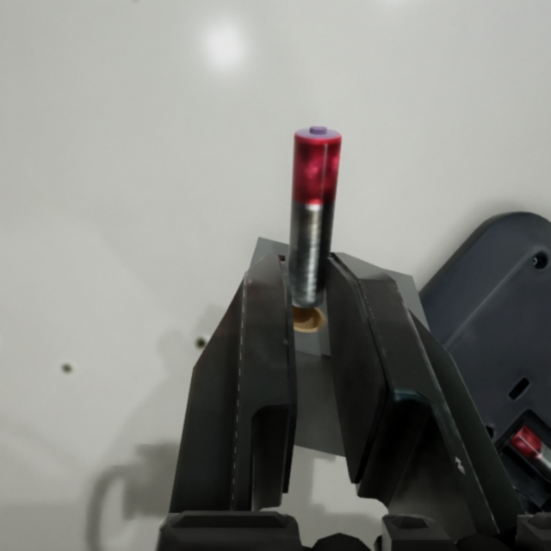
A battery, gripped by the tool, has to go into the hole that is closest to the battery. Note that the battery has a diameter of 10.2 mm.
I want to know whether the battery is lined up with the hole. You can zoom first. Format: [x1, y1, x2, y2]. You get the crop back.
[200, 180, 420, 400]
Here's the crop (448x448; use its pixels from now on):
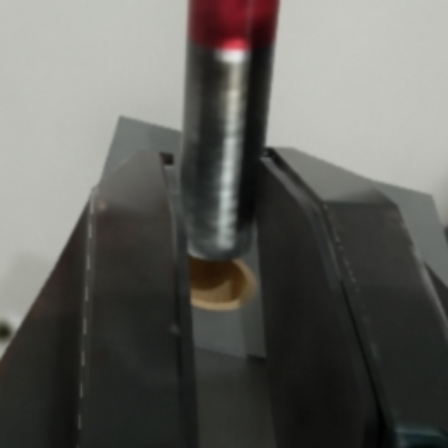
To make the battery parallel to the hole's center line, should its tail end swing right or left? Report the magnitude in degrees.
12° right
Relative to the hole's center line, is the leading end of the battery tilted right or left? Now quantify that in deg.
12° right
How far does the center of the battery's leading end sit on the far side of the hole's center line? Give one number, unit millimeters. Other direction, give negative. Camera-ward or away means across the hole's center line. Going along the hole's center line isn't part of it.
1.6
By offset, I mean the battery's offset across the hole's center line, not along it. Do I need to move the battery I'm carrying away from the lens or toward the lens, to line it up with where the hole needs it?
I need to move it toward the lens.
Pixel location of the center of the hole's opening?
(205, 274)
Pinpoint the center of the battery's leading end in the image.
(216, 242)
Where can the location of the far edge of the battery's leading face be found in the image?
(222, 221)
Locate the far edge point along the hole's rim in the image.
(213, 251)
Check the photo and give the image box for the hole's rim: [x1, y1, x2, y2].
[164, 247, 247, 303]
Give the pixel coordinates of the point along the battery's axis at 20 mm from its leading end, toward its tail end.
(226, 104)
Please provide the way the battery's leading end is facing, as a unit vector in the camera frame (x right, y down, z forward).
[-0.02, 0.85, 0.53]
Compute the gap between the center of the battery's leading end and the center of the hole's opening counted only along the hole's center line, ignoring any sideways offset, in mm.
4.3
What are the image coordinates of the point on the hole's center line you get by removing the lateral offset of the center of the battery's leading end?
(214, 249)
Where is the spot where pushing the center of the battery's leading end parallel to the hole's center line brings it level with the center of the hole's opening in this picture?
(207, 267)
